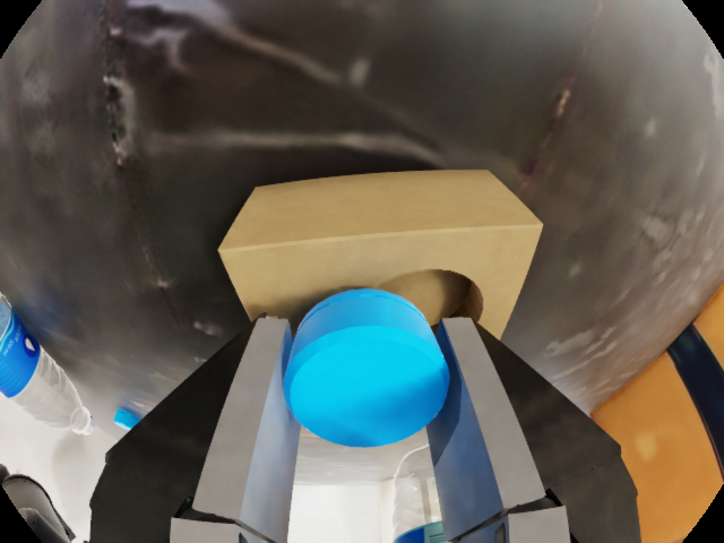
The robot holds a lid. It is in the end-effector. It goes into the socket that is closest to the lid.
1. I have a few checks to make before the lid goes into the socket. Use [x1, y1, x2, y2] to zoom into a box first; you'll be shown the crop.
[180, 90, 570, 480]
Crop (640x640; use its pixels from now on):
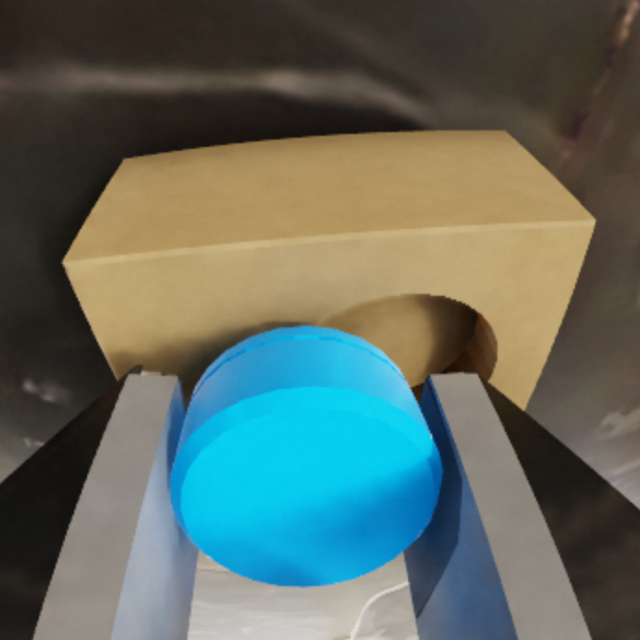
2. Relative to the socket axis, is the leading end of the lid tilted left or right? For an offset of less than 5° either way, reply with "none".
none
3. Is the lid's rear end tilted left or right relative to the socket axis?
Right
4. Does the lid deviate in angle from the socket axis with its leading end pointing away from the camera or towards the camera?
Away
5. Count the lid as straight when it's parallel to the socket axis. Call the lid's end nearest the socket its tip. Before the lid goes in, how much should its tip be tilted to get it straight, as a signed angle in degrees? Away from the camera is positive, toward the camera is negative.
-21°
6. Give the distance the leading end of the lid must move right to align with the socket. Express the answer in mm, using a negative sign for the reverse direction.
13.3
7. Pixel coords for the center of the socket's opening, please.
x=393, y=379
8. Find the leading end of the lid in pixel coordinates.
x=302, y=429
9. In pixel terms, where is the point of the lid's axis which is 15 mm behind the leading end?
x=308, y=510
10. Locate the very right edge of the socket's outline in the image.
x=497, y=360
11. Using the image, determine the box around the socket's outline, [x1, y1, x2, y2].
[282, 293, 497, 439]
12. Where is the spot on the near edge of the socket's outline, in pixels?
x=389, y=295
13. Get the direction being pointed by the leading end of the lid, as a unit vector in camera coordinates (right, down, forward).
[-0.04, -0.33, 0.94]
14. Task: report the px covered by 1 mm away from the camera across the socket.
4.4
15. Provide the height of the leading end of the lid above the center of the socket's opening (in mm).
7.2 mm
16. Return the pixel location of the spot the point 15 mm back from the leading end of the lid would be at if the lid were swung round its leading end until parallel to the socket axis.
x=308, y=536
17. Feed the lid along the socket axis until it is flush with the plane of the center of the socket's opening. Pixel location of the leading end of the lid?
x=299, y=387
